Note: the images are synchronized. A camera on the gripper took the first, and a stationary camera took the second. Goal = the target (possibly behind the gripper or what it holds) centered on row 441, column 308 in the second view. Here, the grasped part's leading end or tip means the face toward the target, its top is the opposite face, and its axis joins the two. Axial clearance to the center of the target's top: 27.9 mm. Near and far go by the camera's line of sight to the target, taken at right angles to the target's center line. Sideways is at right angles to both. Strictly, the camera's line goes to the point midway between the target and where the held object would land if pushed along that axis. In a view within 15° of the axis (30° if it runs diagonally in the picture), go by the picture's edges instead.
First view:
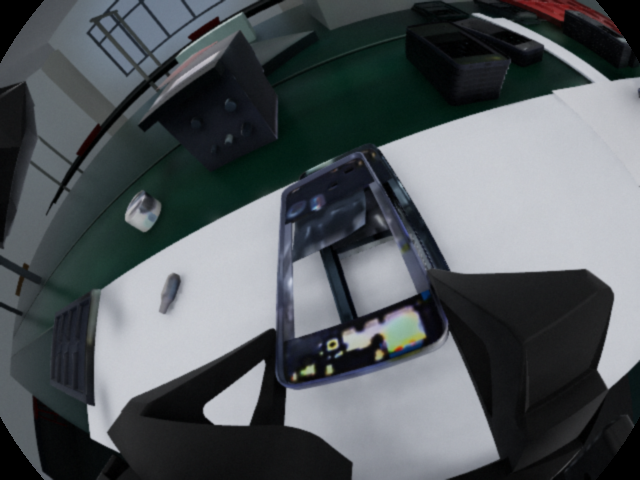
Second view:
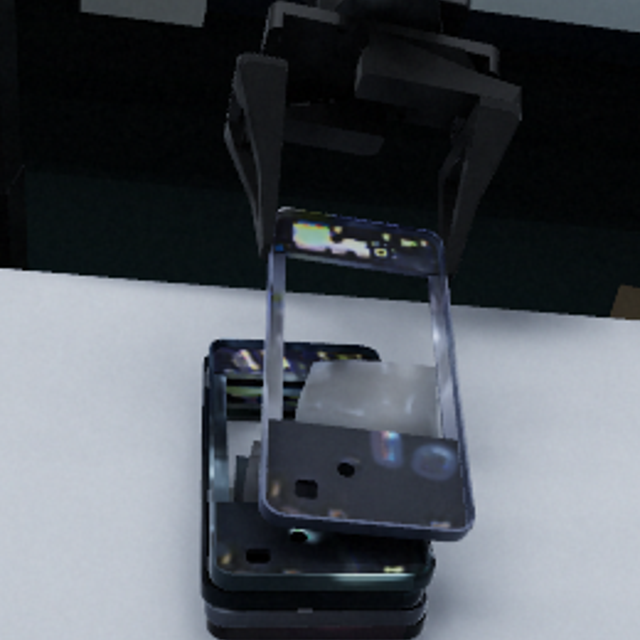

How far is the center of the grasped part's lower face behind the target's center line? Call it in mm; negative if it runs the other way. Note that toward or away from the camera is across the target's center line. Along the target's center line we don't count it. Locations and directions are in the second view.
17.7
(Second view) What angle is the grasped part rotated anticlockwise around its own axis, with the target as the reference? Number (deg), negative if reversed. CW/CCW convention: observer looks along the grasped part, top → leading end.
-2
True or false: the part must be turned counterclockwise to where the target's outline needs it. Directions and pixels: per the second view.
True
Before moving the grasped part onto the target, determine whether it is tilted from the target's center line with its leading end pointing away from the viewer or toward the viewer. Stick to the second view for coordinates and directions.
away
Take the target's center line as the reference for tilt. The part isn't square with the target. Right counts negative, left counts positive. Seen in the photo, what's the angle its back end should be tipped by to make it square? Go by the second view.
6°
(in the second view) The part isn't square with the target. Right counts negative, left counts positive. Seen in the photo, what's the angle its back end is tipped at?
-6°
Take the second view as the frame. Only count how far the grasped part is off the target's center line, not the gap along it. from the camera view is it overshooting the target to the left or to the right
to the right
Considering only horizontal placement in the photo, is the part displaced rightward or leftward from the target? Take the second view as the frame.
It's displaced rightward.
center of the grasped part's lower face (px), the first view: [337, 239]
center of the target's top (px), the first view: [367, 229]
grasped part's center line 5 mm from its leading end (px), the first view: [333, 234]
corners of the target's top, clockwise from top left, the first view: [296, 176], [372, 141], [470, 313], [352, 361]
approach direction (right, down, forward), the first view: [0.36, 0.43, 0.83]
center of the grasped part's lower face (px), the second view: [360, 364]
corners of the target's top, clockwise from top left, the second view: [207, 337], [377, 346], [441, 578], [208, 577]
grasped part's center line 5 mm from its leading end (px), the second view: [363, 356]
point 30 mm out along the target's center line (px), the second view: [316, 376]
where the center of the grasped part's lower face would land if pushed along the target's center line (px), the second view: [352, 423]
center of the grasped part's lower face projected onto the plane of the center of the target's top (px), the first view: [349, 256]
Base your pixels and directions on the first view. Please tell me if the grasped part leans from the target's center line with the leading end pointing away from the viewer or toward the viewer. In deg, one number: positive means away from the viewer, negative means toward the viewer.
-18
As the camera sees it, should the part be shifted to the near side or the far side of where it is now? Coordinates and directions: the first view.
the far side
